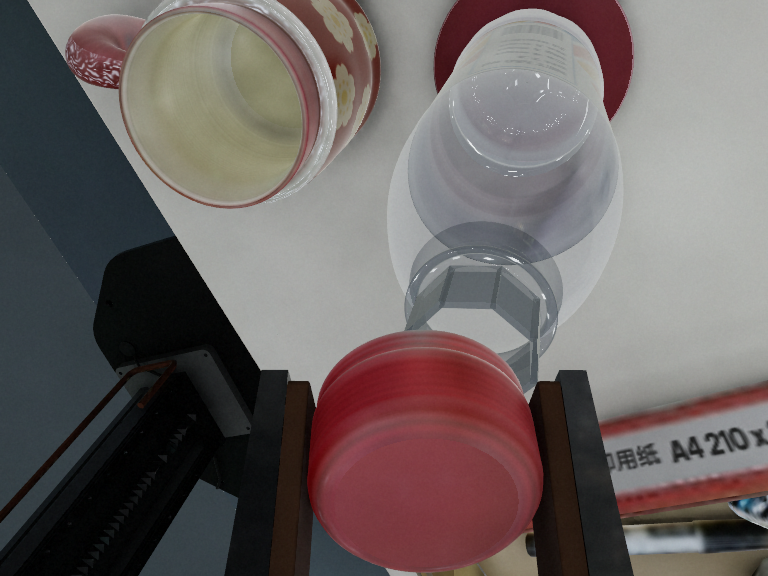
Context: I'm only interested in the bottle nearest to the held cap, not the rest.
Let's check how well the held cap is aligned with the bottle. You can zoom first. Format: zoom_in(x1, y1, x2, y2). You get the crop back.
zoom_in(230, 156, 650, 576)
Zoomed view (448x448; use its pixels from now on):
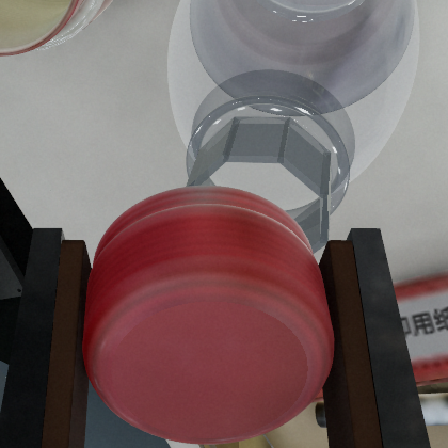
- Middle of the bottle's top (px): (255,216)
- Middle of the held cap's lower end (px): (203,274)
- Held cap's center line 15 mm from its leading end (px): (207,354)
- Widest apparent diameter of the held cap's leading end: 221 px
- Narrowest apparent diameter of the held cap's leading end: 169 px
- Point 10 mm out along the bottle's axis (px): (248,251)
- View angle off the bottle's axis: 36.4°
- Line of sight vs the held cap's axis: 41.2°
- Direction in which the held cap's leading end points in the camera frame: [0.01, -0.51, 0.86]
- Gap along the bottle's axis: 26.4 mm
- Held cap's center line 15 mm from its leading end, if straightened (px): (181,351)
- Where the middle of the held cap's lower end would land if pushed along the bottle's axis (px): (231,176)
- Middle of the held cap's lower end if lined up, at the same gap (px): (233,320)
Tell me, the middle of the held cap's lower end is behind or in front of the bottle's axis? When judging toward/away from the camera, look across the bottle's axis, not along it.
In front
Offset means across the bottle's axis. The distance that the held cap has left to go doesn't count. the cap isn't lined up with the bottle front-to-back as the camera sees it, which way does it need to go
back, away from the camera
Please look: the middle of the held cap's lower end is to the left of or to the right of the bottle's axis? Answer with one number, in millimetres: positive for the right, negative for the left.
-5.9
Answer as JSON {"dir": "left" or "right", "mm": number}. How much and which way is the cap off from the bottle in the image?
{"dir": "left", "mm": 5.9}
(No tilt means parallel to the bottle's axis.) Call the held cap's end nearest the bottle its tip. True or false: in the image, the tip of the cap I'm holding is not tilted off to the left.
False
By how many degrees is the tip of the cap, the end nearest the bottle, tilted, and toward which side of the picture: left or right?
12.7° to the left
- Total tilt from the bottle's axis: 12.8°
